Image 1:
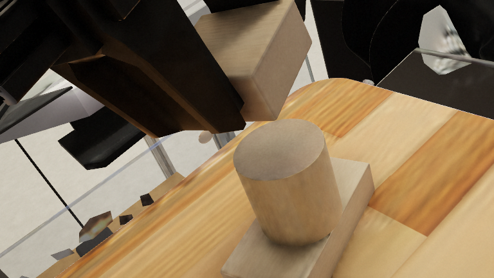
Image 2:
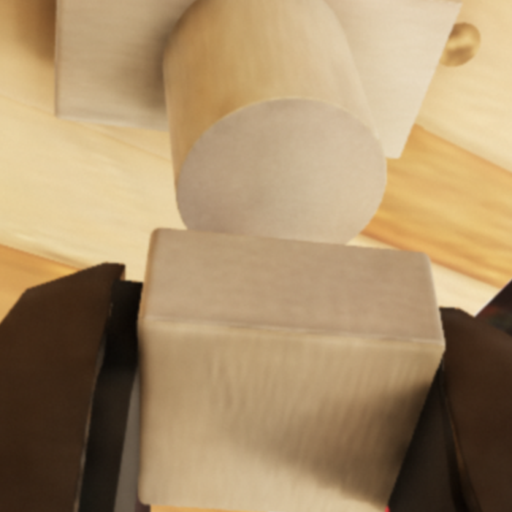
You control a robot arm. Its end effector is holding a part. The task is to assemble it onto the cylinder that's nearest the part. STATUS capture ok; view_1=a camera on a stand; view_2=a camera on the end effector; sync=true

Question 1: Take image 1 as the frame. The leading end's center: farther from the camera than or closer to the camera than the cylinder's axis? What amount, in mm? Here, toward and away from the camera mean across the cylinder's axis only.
3.9 mm closer
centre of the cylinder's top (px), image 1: [277, 147]
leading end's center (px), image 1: [246, 83]
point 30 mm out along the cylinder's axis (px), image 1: [248, 64]
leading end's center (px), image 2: [276, 340]
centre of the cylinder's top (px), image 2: [282, 192]
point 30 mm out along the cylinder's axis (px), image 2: [318, 357]
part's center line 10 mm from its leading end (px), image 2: [276, 403]
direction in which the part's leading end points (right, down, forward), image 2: [-0.01, -0.75, 0.66]
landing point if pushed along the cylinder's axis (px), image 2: [249, 194]
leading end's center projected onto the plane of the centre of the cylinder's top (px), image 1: [273, 157]
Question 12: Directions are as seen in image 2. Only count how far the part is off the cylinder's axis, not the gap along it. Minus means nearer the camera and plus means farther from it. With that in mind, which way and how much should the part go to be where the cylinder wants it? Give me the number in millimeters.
+0.8 mm
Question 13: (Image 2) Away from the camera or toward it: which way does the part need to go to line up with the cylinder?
away
